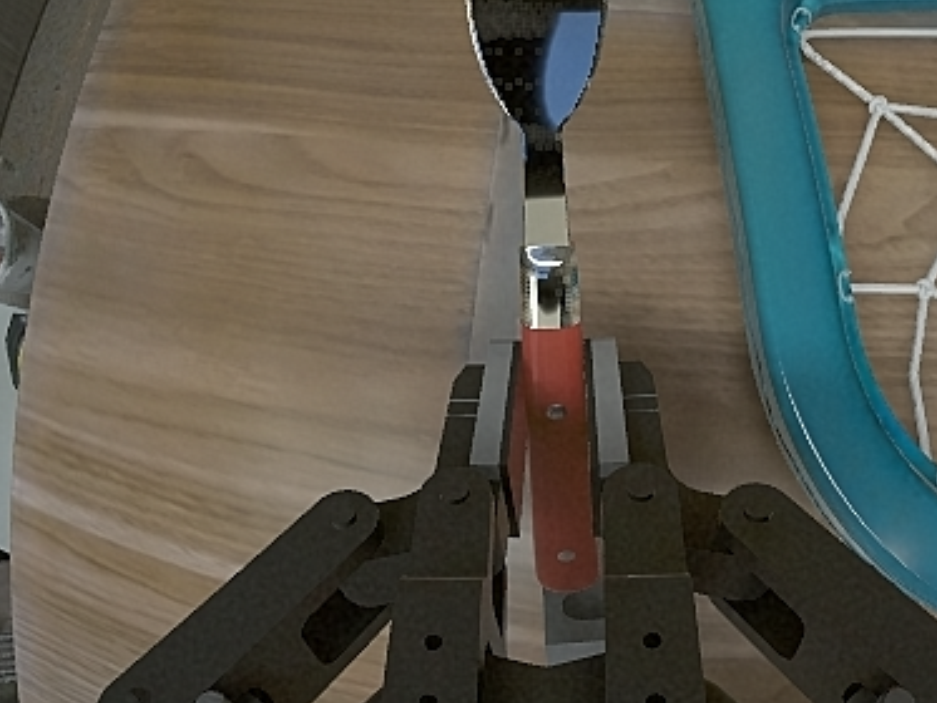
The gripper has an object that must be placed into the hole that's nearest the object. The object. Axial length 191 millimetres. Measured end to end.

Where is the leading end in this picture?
(568, 583)
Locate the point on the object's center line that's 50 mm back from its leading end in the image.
(559, 455)
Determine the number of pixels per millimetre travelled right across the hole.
3.6
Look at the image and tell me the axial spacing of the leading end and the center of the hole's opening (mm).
7 mm
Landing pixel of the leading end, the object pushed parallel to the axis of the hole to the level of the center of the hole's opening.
(570, 599)
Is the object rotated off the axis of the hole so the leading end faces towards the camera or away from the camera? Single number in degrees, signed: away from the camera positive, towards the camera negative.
4.6
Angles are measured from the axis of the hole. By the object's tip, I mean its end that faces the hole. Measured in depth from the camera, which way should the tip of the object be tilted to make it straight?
Toward the camera
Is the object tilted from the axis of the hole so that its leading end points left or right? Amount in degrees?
Left, 1.3°
